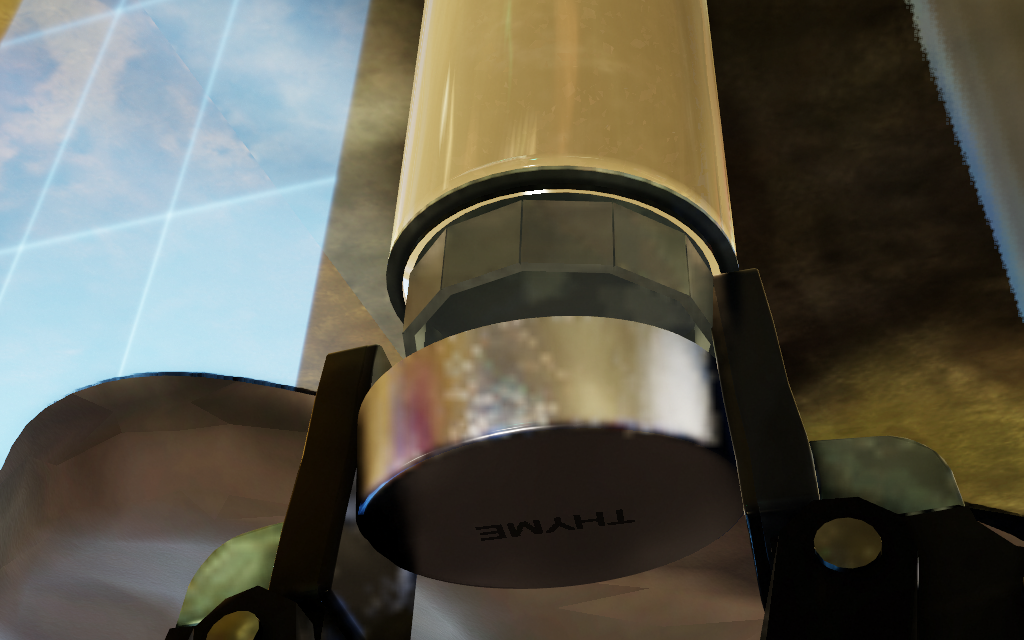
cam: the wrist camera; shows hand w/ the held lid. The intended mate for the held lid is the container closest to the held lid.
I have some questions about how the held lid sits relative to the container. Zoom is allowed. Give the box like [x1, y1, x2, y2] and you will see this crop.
[280, 50, 850, 620]
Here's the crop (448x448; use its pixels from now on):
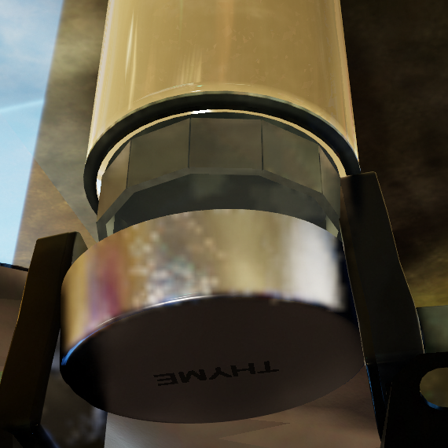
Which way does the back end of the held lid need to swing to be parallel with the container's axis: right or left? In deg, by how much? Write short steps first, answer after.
Leading end at [208, 291]
10 mm back along its center line: [214, 353]
If it were straight, that would be at [207, 352]
The difference has a component of 7.3 px right
At about 7.09 px/mm, that's 7.3 / 7.09 = 1.0 mm
Its back end leans asin(1.0 / 10) = 6° that way, so its leading end points left
=> 6° left
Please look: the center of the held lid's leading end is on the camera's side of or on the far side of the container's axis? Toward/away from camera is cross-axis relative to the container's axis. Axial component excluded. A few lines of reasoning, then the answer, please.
Leading end at [208, 291], container at [220, 245]
Gap along the axis ≈ 6.2 mm
Pushed straight on, it lands at [209, 256]
Its miss has a component of 11.6 px away from the camera
Scale that way ≈ 3.65 px/mm
Offset = 11.6 / 3.65 = 3.2 mm
=> Far side
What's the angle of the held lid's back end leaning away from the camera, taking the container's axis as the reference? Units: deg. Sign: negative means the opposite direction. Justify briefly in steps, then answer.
If it were straight, the held lid would be seen about 59° from end-on
It's seen about 61° from end-on
Its back end leans 61 - 59 = 2° away from the camera, so its leading end points towards the camera
=> 2
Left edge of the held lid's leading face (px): [62, 301]
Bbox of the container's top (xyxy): [96, 166, 345, 306]
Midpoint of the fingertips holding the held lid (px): [214, 243]
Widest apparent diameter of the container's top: 250 px
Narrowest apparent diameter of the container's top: 139 px
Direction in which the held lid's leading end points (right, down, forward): [-0.07, -0.82, 0.56]
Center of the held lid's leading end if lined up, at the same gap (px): [220, 280]
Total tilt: 6°
